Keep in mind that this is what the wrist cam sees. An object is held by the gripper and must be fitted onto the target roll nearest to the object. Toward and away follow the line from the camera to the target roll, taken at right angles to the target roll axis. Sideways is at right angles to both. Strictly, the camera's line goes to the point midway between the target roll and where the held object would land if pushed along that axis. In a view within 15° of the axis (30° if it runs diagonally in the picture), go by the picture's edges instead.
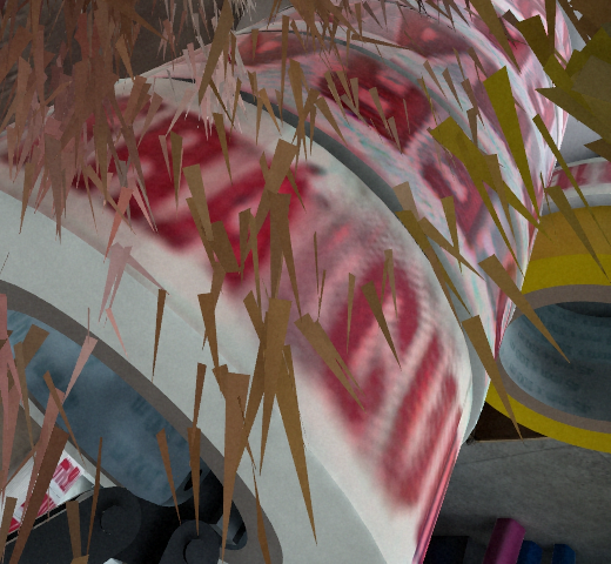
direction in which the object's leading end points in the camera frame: [0.56, -0.59, 0.58]
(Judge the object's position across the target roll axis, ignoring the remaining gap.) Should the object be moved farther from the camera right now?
Yes
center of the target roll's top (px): (225, 319)
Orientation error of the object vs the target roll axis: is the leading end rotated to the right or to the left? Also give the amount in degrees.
0°
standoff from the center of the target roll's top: 0.71 cm
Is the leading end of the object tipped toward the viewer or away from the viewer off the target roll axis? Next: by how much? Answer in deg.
toward, 1°
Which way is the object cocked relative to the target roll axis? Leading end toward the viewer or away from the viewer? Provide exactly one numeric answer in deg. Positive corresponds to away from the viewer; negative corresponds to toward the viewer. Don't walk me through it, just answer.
-1
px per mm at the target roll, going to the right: 3.1
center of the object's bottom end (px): (215, 322)
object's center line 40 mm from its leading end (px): (119, 427)
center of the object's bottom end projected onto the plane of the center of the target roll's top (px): (228, 308)
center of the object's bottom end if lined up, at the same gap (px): (212, 334)
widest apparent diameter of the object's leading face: 515 px
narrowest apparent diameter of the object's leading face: 286 px
